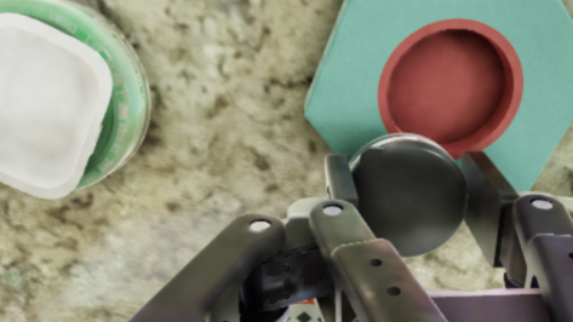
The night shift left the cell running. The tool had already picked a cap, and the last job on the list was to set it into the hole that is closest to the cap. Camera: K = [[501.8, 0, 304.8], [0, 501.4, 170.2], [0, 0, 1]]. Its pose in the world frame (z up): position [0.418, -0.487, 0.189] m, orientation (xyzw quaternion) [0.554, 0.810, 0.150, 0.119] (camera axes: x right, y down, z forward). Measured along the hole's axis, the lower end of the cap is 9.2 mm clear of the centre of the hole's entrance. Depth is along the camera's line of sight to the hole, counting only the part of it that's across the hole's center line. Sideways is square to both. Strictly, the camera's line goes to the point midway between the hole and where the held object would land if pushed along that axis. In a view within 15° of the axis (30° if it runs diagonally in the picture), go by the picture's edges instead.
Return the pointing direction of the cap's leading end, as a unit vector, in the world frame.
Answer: [0.08, 0.03, -1.00]
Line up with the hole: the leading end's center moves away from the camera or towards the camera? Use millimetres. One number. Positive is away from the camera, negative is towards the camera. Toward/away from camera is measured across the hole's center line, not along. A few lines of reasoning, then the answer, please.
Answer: Leading end at x=399, y=188, hole at x=449, y=93
Gap along the axis ≈ 9.2 mm
Pushed straight in, it lands at x=395, y=178
Its miss has a component of 46.2 px away from the camera
Scale that way ≈ 2.66 px/mm
Offset = 46.2 / 2.66 = 17.4 mm
Answer: -17.4
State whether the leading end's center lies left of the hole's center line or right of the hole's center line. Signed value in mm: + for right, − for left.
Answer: -30.8
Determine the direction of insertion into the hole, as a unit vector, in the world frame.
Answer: [0.00, 0.00, -1.00]
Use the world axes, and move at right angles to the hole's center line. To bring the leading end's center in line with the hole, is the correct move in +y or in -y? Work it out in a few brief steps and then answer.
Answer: Move right ≈ 30.8 mm, along [-0.81, 0.58, 0.00]
Move away from the camera ≈ -17.4 mm, along [0.58, 0.81, 0.00]
y: 30.8 × 0.58 + -17.4 × 0.81 = 3.8 mm
Answer: +y
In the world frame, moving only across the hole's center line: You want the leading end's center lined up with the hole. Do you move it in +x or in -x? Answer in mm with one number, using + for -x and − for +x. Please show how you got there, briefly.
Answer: Move right ≈ 30.8 mm, along [-0.81, 0.58, 0.00]
Move away from the camera ≈ -17.4 mm, along [0.58, 0.81, 0.00]
x: 30.8 × -0.81 + -17.4 × 0.58 = -35.0 mm
Answer: 35.0
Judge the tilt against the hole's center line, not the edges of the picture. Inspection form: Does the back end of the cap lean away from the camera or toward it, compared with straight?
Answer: The back end leans 4° toward the camera.
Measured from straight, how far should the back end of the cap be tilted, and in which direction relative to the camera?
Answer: 4°, away from the camera
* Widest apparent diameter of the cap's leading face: 117 px
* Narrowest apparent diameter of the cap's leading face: 108 px
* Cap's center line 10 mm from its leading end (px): x=404, y=198
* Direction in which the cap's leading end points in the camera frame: [0.02, -0.29, 0.96]
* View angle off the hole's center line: 19 deg
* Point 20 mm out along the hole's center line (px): x=465, y=108
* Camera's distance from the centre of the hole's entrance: 17.9 cm
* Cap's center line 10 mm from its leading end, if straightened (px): x=403, y=201
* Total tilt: 5 deg
